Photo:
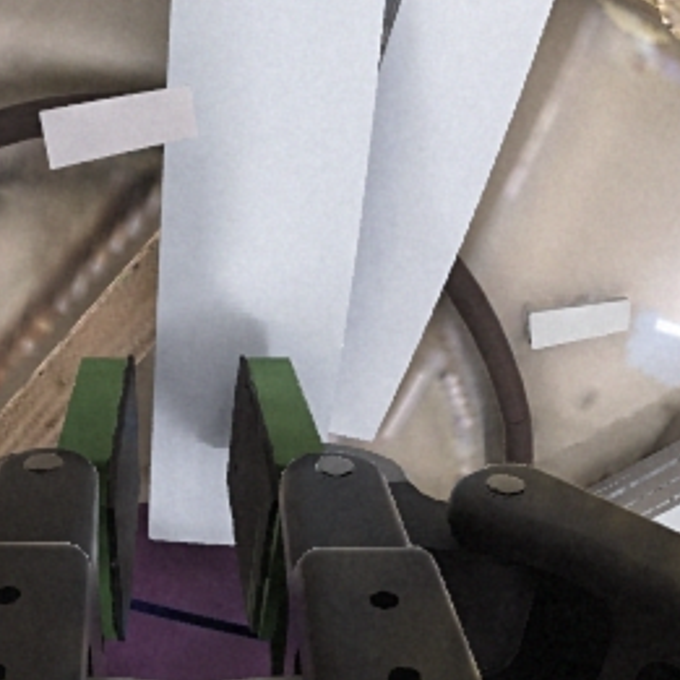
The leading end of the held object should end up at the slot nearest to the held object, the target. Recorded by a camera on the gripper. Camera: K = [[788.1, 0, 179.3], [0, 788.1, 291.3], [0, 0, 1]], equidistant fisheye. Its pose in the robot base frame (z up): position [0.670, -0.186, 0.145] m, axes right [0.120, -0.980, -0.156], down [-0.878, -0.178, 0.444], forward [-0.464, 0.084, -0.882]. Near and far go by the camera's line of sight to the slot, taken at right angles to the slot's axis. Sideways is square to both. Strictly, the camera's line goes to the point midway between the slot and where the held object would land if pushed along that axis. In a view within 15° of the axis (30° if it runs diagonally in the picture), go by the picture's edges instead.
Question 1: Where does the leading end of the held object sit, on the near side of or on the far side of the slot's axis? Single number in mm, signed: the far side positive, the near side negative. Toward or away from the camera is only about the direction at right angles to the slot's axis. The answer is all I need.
14
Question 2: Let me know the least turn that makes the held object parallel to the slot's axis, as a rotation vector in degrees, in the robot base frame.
[-1, -9, -14]
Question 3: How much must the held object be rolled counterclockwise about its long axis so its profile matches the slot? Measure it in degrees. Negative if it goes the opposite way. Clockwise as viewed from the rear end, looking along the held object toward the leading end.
-2
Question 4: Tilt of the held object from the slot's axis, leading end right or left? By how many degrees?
16 deg right
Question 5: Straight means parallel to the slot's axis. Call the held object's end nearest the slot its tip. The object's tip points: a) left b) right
b
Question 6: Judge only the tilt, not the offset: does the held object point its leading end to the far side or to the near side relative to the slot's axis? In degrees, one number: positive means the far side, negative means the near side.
-6
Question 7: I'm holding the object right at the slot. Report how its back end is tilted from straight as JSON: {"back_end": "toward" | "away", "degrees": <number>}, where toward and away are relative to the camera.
{"back_end": "away", "degrees": 6}
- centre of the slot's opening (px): (206, 622)
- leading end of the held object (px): (228, 544)
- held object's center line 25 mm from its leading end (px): (238, 431)
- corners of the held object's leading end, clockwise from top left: (148, 536), (306, 543), (307, 549), (148, 542)
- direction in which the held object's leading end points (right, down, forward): [-0.05, 0.95, 0.31]
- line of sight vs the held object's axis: 54 deg
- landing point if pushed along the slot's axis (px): (216, 568)
